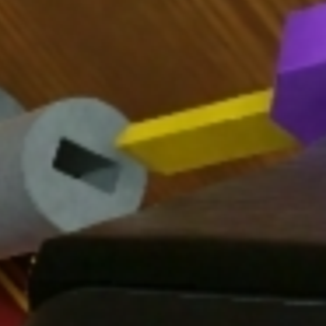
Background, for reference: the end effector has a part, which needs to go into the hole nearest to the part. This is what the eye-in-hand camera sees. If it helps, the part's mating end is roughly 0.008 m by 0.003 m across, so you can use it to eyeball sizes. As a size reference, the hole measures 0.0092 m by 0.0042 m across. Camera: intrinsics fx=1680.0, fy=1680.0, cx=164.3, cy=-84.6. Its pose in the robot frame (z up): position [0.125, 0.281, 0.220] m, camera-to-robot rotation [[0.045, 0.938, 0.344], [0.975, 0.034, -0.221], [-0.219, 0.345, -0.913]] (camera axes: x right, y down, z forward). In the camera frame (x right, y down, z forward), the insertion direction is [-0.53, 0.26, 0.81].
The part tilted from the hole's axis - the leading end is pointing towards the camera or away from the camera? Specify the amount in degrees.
14° towards

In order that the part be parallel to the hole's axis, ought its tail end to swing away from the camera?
no

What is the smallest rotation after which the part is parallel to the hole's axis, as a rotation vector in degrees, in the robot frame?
[12, 3, 7]

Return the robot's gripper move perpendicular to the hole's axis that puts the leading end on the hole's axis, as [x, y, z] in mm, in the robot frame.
[-0.6, -3.6, 4.1]

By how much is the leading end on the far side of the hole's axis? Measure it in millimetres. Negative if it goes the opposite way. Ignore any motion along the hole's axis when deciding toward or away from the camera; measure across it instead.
5

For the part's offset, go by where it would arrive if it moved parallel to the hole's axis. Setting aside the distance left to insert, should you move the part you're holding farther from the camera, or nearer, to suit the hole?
Nearer
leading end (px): x=131, y=154
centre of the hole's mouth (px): x=87, y=166
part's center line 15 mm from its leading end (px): x=221, y=132
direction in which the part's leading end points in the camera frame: [-0.72, 0.26, 0.65]
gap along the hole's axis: 2 mm
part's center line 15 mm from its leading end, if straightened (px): x=198, y=134
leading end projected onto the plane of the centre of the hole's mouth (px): x=124, y=156
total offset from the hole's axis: 5 mm
